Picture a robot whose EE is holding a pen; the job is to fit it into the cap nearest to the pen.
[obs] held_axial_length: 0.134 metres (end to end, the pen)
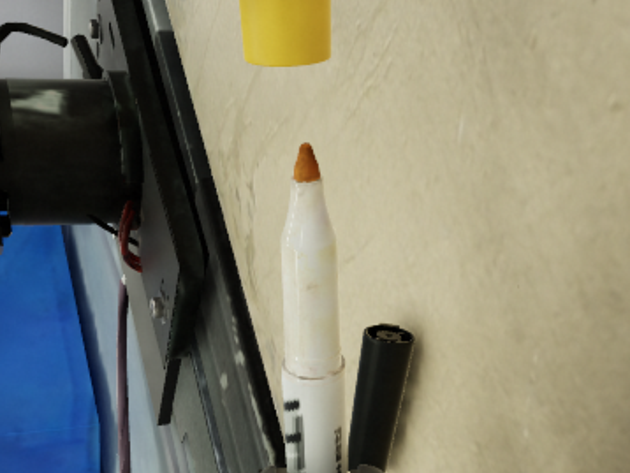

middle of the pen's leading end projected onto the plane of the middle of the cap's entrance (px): (302, 58)

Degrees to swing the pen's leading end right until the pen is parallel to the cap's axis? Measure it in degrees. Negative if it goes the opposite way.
-0.4
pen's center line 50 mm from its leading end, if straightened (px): (319, 457)
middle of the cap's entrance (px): (287, 58)

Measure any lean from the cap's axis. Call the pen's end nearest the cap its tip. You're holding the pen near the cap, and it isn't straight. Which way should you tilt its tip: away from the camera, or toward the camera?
away

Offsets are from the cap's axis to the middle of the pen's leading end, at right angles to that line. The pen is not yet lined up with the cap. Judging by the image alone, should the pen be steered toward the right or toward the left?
Toward the left

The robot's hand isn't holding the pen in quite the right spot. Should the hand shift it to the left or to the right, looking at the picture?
It should shift it to the left.
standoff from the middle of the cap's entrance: 10.3 mm
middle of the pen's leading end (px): (305, 143)
